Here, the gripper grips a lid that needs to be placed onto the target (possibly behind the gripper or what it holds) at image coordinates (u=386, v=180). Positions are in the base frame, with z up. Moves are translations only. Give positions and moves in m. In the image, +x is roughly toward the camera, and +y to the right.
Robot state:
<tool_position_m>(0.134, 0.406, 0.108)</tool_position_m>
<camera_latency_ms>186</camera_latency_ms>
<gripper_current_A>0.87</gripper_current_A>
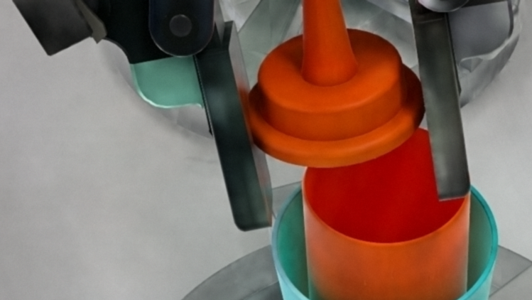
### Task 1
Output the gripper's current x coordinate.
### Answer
0.134
